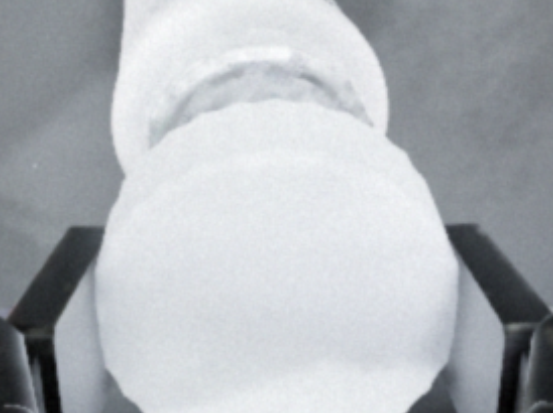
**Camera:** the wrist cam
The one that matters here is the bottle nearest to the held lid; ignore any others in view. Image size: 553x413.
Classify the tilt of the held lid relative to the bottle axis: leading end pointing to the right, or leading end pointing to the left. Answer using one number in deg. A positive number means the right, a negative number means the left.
5
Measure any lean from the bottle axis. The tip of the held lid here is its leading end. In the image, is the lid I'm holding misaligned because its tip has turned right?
Yes
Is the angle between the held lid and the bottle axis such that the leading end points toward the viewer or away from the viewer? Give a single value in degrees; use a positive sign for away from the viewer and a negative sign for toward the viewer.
7
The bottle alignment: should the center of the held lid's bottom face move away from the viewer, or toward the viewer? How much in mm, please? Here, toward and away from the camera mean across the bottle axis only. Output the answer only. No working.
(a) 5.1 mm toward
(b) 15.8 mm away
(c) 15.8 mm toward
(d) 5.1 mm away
a
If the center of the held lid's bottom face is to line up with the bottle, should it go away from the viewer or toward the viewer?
Toward
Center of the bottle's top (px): (261, 159)
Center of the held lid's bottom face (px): (273, 257)
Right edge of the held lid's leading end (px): (438, 220)
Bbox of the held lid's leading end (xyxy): [107, 98, 439, 389]
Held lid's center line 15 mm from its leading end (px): (277, 309)
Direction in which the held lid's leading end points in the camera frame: [0.00, -0.25, 0.97]
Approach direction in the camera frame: [-0.11, -0.34, 0.93]
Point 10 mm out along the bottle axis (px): (269, 188)
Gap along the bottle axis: 21.9 mm
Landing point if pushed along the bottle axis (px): (257, 187)
